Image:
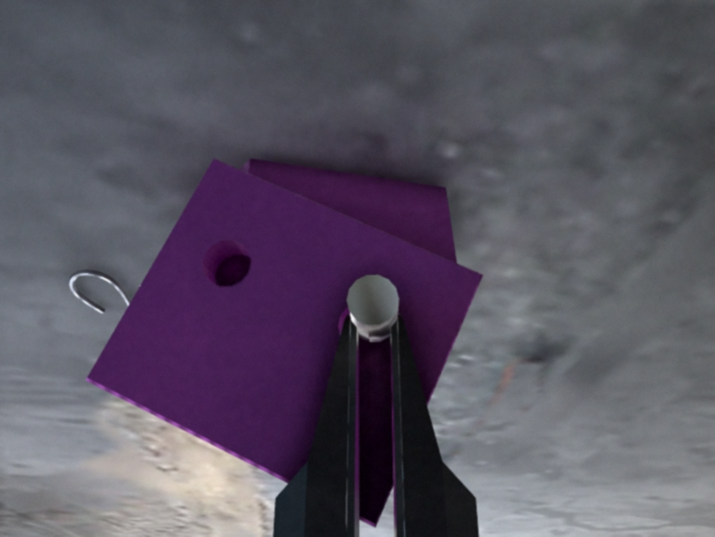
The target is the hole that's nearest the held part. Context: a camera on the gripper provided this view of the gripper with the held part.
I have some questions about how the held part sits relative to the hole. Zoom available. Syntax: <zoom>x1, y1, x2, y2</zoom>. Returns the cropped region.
<zoom>310, 250, 420, 360</zoom>
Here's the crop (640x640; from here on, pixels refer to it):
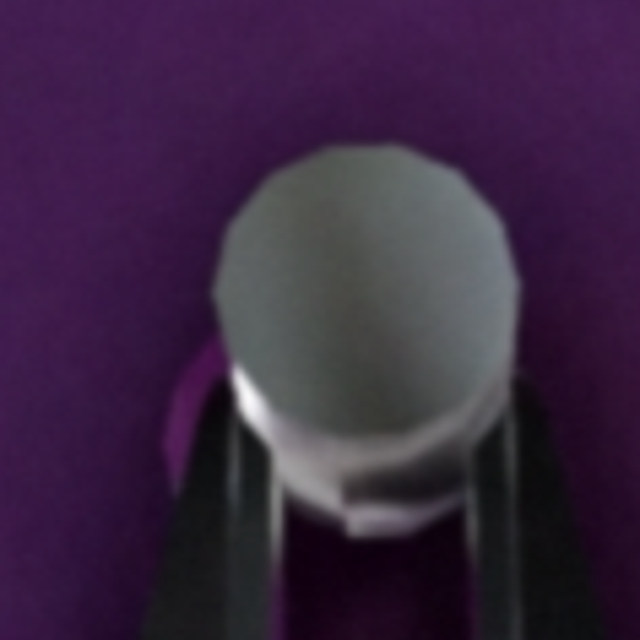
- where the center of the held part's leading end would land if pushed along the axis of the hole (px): (375, 414)
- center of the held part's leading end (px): (375, 406)
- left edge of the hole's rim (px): (163, 441)
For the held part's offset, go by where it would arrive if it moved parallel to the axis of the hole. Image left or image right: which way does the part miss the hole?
Image right
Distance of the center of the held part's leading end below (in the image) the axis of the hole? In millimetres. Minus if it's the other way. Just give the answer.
-1
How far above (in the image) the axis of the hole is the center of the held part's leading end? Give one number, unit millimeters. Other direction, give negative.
+1
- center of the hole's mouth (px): (311, 441)
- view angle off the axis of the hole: 10°
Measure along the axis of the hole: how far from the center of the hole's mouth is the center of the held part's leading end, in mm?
Hard to tell from nearly end-on: about 0 to 12 mm. A look from the side would settle it.
